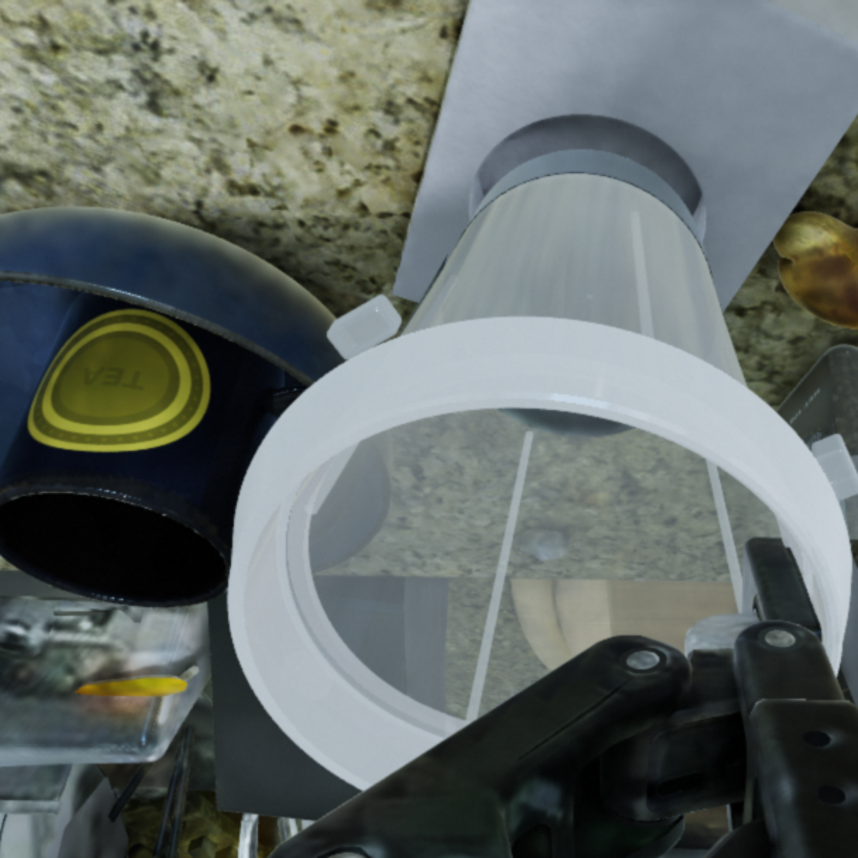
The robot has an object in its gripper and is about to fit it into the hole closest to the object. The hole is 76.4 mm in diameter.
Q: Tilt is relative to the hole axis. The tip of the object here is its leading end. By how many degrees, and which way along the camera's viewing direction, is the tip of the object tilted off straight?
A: 19° away from the camera
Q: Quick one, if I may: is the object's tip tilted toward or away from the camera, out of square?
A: Away
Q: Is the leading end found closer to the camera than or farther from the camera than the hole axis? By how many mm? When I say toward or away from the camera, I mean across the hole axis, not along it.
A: 10.2 mm closer
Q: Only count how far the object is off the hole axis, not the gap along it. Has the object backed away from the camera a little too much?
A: No
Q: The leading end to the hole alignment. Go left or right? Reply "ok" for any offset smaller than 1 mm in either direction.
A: ok
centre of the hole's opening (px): x=587, y=223
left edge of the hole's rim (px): x=468, y=211
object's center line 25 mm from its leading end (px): x=580, y=308
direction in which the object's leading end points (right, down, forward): [0.01, -0.62, 0.79]
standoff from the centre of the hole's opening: 35.0 mm
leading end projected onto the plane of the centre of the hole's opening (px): x=590, y=196
